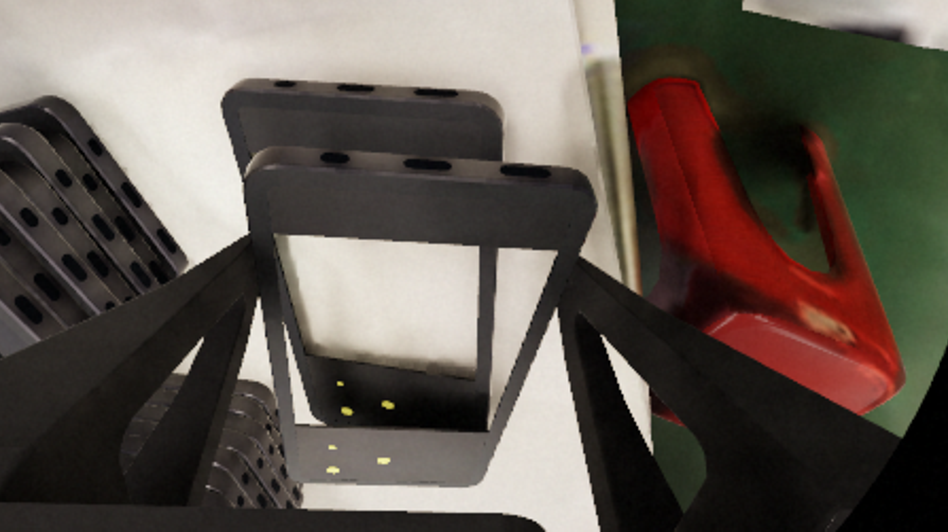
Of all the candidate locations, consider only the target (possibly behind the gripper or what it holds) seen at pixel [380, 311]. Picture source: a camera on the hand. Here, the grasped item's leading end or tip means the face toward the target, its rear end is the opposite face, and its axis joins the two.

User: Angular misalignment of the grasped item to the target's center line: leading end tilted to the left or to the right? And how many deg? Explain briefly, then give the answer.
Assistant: Leading end at (400, 359)
10 mm back along its center line: (399, 391)
If it were straight, that would be at (392, 389)
The difference has a component of 7.1 px to the right
At about 3.43 px/mm, that's 7.1 / 3.43 = 2.1 mm
Its rear end leans asin(2.1 / 10) = 12° that way, so its leading end points to the left
=> Left, 12°
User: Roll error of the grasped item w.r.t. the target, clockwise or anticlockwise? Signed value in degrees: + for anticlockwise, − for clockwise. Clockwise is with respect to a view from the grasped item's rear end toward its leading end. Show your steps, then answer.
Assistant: Across its leading end, its midline runs from (275, 354) to (521, 364)
Matched to the target, that would run from (278, 363) to (523, 355)
So it's rolled about 8° clockwise
=> -8
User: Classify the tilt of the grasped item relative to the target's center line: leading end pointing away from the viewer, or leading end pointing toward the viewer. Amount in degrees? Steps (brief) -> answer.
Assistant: Leading end at (400, 359)
10 mm back along its center line: (399, 391)
If it were straight, that would be at (392, 389)
The difference has a component of 0.4 px away from the viewer
At about 1.85 px/mm, that's 0.4 / 1.85 = 0.2 mm
Its rear end leans asin(0.2 / 10) = 1° that way, so its leading end points toward the viewer
=> Toward, 1°
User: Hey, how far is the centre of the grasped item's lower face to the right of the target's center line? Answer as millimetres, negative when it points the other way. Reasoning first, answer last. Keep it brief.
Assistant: Leading end at (400, 359), target at (380, 311)
Gap along the axis ≈ 15.6 mm
Pushed straight on, it lands at (411, 318)
Its miss has a component of 31.9 px to the right
Scale that way ≈ 3.01 px/mm
Offset = 31.9 / 3.01 = 10.6 mm
=> 10.6
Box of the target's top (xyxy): [210, 85, 507, 454]
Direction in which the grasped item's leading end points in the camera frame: [-0.01, -0.62, 0.78]
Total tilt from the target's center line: 12°
